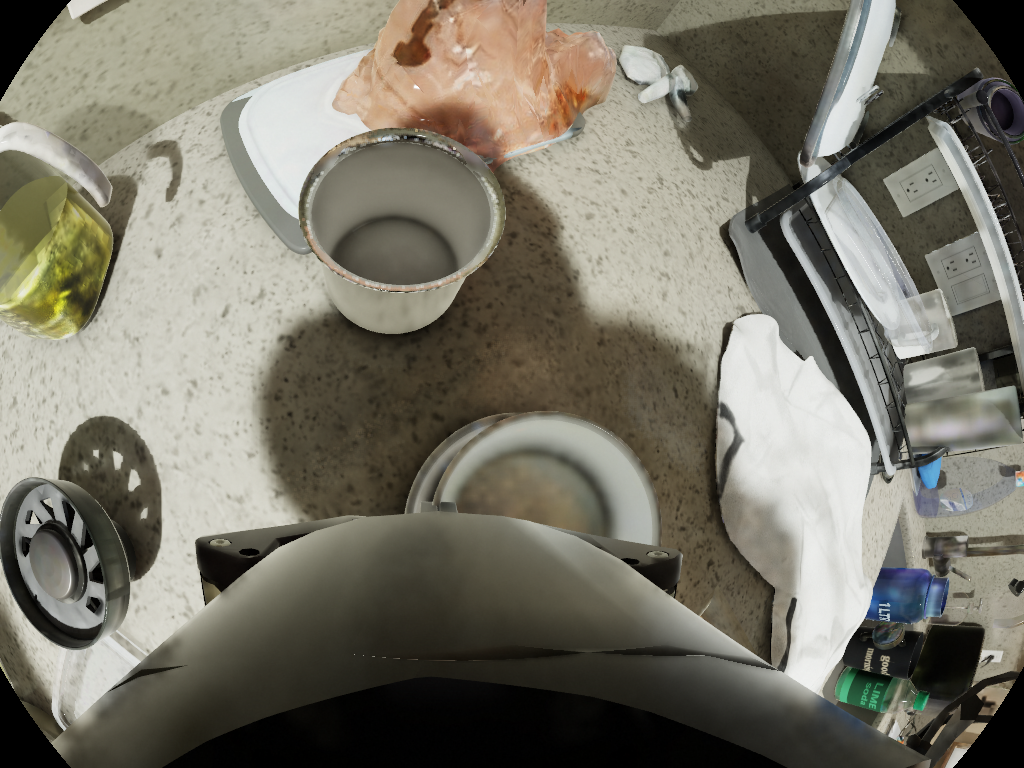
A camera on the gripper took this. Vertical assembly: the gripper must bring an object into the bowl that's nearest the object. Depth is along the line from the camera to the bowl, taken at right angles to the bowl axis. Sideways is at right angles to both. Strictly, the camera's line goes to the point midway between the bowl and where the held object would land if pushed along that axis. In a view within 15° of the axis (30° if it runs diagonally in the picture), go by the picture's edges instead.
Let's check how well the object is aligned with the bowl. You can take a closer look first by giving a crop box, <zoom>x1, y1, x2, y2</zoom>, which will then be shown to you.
<zoom>300, 360, 700, 760</zoom>
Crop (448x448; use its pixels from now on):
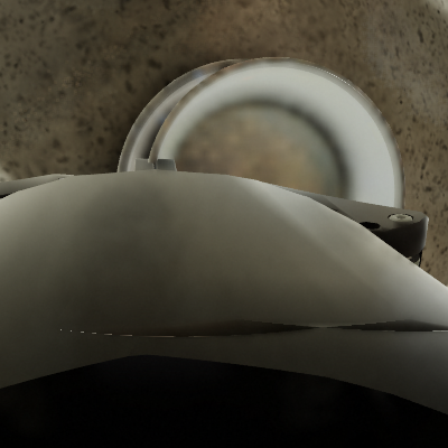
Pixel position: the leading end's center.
(258, 191)
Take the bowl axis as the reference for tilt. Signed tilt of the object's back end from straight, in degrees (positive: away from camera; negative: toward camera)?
-8°
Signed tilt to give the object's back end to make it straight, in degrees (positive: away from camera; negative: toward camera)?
+8°
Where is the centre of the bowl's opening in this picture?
(250, 188)
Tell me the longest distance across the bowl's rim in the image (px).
241
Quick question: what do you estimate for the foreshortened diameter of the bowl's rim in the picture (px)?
227
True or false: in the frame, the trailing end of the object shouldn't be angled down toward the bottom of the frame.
False
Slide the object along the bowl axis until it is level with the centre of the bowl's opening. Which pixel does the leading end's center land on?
(249, 188)
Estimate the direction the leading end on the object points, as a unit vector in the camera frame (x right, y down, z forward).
[-0.24, 0.34, 0.91]
